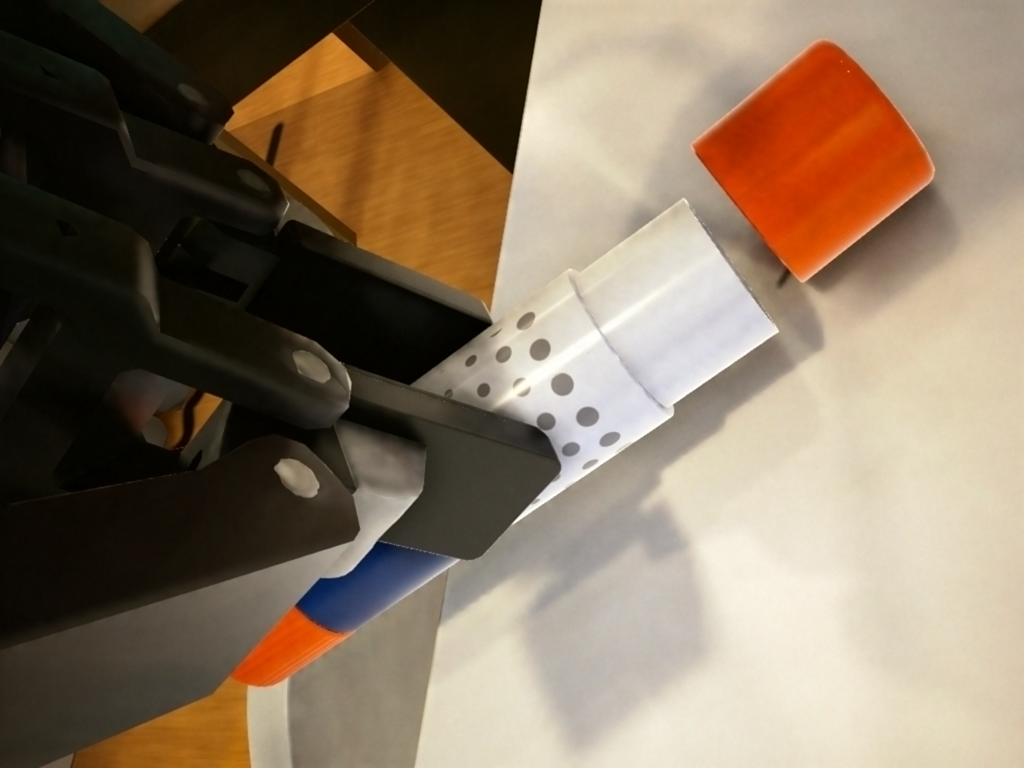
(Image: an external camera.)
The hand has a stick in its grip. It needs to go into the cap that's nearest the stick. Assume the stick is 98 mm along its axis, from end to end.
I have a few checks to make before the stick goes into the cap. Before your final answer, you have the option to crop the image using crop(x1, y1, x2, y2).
crop(440, 0, 920, 480)
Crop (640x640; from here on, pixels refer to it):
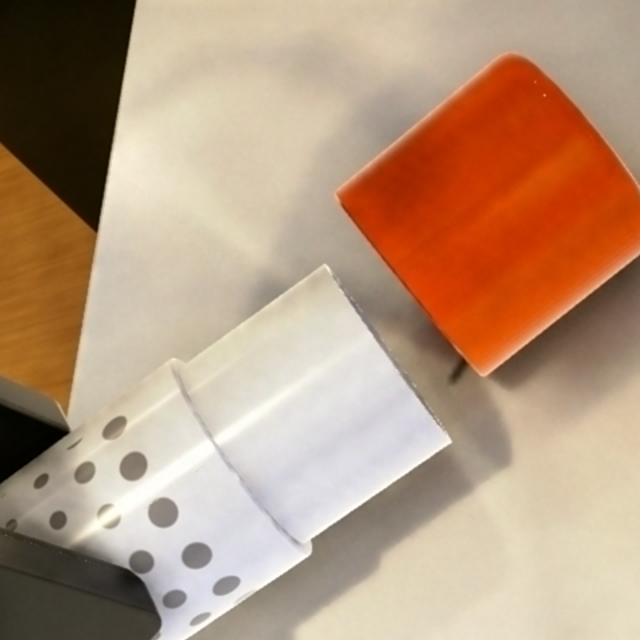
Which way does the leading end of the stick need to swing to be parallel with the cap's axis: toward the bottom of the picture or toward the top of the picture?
Up
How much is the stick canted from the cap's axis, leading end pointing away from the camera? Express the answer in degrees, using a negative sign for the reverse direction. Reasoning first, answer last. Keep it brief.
Leading end at (388, 352)
30 mm back along its center line: (164, 510)
If it were straight, that would be at (176, 521)
The difference has a component of 2.1 px nearer to the camera
At about 2.08 px/mm, that's 2.1 / 2.08 = 1.0 mm
Its back end leans asin(1.0 / 30) = 2° that way, so its leading end points further from the camera
Answer: 2
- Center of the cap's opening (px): (407, 285)
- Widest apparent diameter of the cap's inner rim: 216 px
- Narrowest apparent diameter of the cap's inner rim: 6 px
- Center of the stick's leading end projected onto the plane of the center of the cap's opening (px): (430, 318)
